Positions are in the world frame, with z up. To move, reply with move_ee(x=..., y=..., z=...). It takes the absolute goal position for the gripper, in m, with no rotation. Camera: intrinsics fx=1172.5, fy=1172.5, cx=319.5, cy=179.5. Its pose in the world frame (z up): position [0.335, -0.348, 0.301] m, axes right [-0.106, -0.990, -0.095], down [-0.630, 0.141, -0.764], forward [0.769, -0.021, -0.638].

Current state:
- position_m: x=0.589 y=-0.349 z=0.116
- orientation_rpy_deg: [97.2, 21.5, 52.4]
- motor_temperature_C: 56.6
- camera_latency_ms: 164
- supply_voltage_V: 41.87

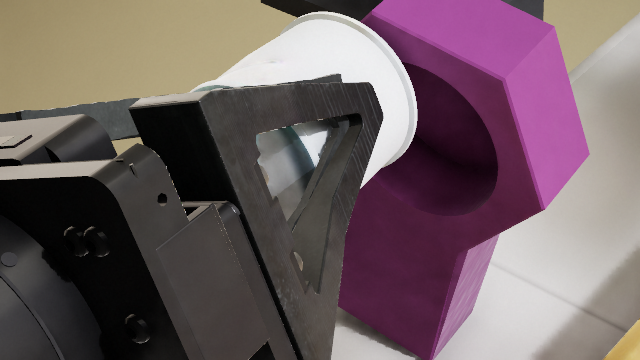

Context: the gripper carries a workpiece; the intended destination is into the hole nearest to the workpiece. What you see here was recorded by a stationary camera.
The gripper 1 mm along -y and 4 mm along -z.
move_ee(x=0.589, y=-0.350, z=0.112)
